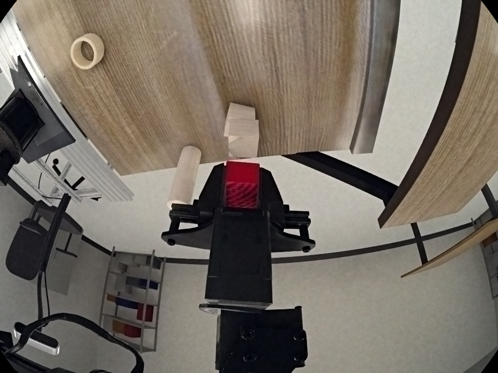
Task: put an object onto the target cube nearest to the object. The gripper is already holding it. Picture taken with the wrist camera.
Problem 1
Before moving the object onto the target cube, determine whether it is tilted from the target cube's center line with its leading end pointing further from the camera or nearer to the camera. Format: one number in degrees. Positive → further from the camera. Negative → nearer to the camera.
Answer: 18
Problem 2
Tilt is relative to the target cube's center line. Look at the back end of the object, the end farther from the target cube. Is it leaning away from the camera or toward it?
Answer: Toward it
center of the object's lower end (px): (241, 176)
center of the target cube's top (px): (243, 147)
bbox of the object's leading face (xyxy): [225, 160, 259, 189]
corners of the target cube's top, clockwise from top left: (228, 135), (259, 137), (256, 158), (228, 157)
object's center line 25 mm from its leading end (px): (241, 193)
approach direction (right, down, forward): [0.01, -0.81, 0.59]
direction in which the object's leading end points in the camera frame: [-0.01, -0.60, 0.80]
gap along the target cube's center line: 36.8 mm
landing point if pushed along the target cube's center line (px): (243, 147)
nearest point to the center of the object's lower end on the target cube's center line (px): (241, 176)
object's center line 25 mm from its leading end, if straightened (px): (240, 199)
